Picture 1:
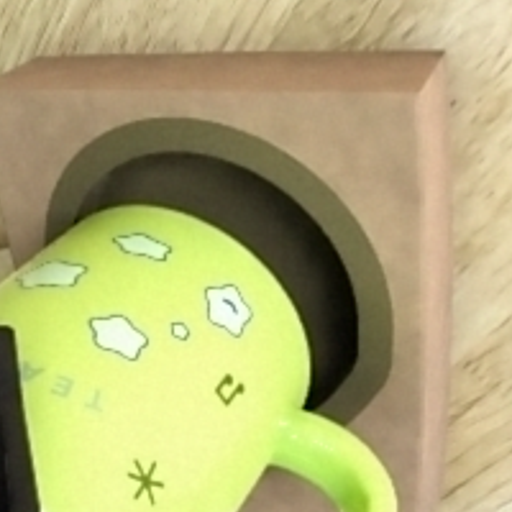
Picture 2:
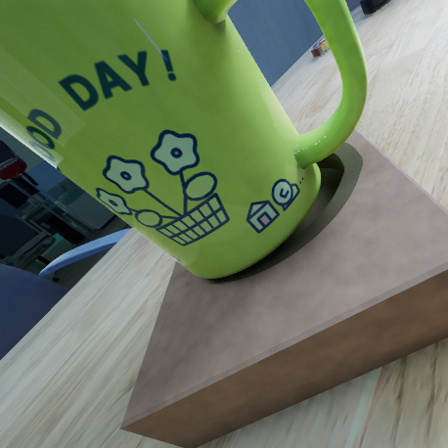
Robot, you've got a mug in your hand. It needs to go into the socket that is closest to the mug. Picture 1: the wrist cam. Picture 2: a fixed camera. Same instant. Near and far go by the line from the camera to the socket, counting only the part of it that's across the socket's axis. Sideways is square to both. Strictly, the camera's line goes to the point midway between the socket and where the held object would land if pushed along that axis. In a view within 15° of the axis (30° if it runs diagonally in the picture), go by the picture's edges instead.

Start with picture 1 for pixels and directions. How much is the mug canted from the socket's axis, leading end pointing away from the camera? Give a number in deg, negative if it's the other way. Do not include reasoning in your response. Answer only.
-0.8

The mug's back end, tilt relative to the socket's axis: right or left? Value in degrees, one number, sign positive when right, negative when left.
-0.2

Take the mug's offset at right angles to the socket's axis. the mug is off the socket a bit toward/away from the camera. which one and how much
away, 14 mm

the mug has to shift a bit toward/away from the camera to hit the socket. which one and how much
toward, 14 mm
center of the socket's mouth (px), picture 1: (205, 301)
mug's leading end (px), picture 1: (175, 333)
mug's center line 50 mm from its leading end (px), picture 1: (76, 441)
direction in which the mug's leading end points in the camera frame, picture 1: [0.55, -0.36, 0.75]
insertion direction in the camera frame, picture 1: [0.55, -0.35, 0.76]
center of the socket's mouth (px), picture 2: (270, 200)
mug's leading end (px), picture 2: (253, 214)
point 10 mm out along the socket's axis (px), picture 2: (260, 186)
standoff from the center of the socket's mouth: 3 mm
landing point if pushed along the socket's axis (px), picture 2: (257, 218)
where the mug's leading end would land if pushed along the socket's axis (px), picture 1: (180, 327)

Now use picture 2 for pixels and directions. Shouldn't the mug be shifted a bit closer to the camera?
No
